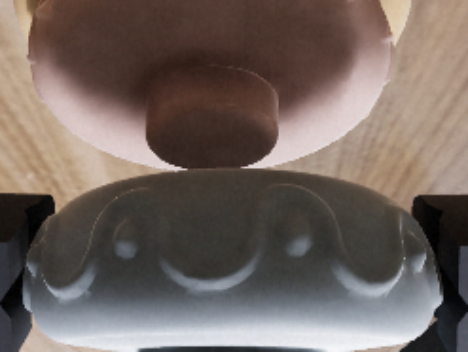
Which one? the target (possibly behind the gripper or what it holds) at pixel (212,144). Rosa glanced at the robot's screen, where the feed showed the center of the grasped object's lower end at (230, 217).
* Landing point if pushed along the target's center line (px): (228, 139)
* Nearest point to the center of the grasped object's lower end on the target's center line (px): (212, 222)
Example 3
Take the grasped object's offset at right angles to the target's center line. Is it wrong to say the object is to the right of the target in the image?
No
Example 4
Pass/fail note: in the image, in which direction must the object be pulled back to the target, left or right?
Left
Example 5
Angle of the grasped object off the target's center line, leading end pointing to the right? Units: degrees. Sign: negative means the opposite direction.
1
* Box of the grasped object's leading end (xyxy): [62, 160, 400, 251]
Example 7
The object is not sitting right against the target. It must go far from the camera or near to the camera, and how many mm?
Far from the camera, by 2.0 mm.
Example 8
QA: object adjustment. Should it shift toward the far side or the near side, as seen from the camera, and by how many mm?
Far side, 2.0 mm
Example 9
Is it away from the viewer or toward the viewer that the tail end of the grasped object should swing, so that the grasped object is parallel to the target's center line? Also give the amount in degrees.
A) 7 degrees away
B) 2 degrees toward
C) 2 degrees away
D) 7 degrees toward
D
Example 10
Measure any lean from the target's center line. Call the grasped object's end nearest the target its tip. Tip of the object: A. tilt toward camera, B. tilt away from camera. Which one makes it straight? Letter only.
B
